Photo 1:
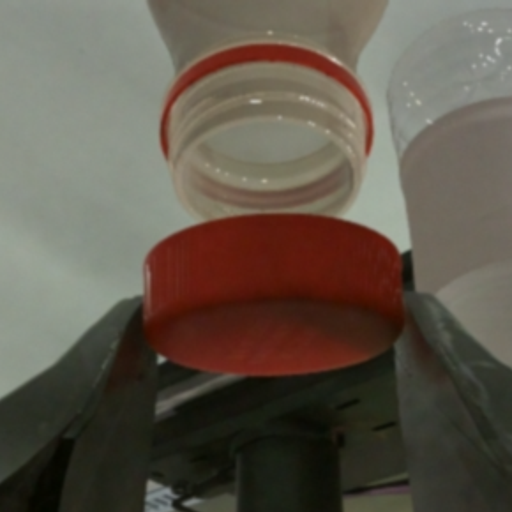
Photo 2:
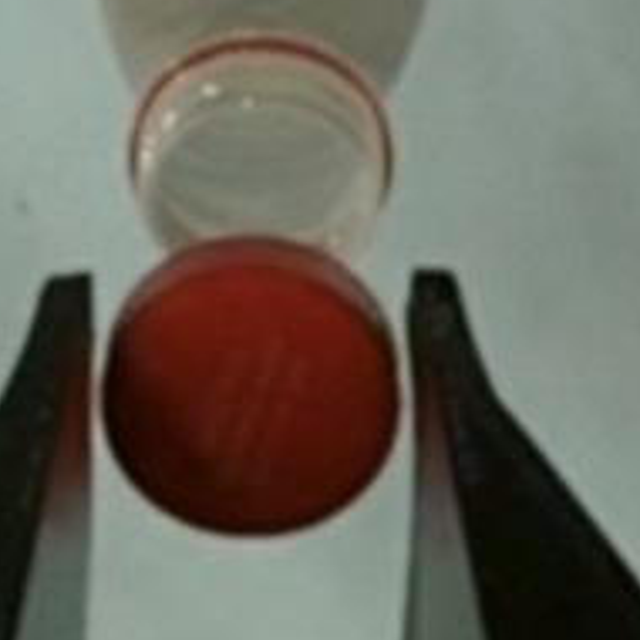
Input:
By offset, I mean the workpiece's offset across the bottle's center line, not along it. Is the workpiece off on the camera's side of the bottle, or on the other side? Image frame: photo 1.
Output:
the camera's side

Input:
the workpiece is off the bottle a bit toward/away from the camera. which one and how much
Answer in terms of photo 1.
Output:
toward, 10.1 mm

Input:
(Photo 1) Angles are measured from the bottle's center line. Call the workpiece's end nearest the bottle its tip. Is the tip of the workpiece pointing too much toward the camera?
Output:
Yes
